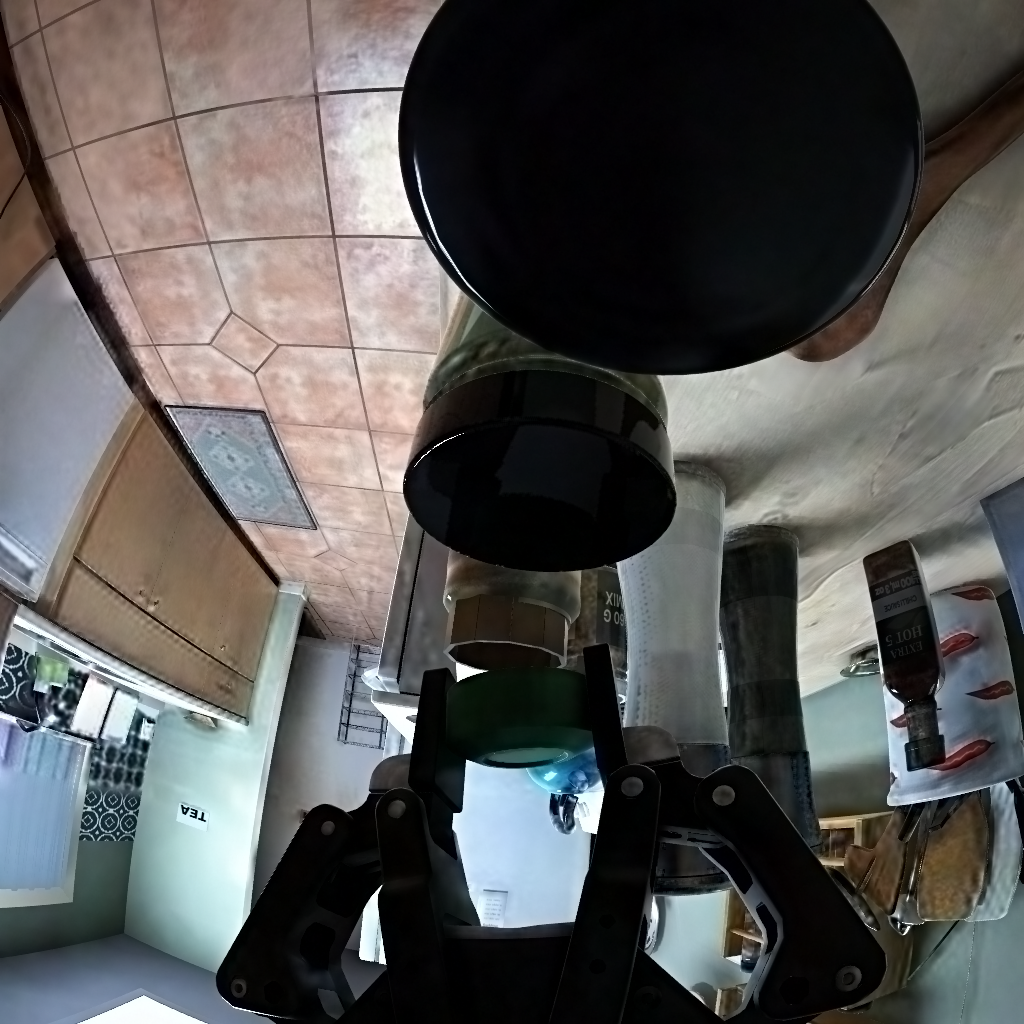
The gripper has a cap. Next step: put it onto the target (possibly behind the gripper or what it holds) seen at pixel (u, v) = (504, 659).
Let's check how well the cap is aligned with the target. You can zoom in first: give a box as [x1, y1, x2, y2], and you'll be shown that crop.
[360, 540, 690, 870]
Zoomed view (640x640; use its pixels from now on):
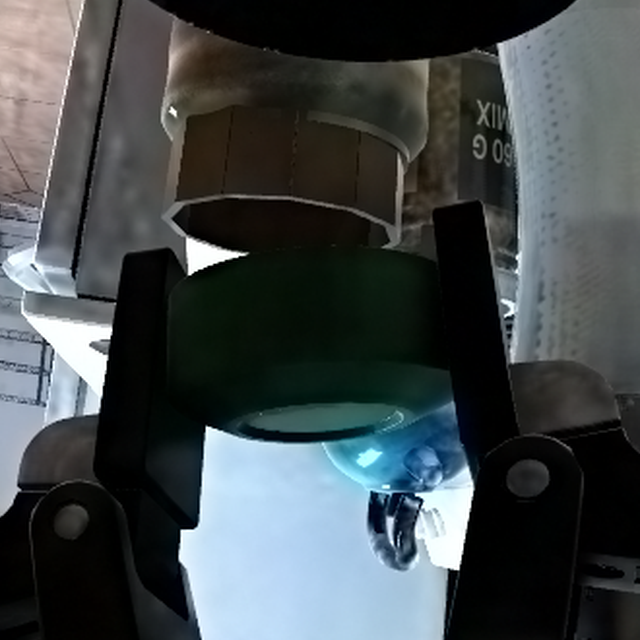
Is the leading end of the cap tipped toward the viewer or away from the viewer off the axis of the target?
Away
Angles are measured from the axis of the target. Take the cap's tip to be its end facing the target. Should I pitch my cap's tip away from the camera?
No.
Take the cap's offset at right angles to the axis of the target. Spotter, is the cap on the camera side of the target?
Yes
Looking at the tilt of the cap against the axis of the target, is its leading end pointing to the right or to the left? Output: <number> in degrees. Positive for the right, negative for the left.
-8
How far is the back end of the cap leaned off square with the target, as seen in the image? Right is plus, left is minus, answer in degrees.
8°
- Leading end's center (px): (312, 299)
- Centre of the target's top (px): (280, 231)
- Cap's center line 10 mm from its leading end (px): (316, 365)
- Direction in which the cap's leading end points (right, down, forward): [-0.05, -0.77, 0.64]
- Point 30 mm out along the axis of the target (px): (260, 433)
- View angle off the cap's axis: 70 degrees
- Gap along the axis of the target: 10.2 mm
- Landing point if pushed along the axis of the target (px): (318, 231)
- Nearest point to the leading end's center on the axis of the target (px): (274, 298)
